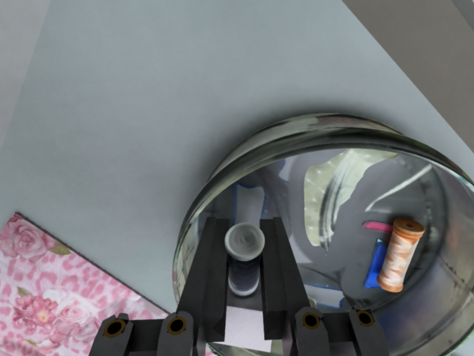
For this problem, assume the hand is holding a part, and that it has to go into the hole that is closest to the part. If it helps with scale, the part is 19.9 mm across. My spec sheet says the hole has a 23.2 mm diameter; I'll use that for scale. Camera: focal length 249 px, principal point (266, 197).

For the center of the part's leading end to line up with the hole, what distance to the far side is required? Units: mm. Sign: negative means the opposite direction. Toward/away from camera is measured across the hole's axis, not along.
0
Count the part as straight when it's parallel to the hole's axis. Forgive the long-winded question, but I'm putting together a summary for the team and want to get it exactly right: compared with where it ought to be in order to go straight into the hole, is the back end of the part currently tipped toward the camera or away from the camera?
Toward
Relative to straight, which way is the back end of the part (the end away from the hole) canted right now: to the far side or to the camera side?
Camera side
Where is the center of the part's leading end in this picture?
(243, 280)
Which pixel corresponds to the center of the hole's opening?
(243, 284)
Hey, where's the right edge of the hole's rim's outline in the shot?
(260, 284)
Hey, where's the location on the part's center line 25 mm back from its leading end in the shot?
(244, 266)
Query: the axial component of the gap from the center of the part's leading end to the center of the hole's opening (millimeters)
4
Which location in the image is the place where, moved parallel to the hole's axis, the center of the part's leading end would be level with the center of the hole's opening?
(243, 285)
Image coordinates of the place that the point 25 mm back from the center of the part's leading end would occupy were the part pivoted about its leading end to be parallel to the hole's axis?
(243, 250)
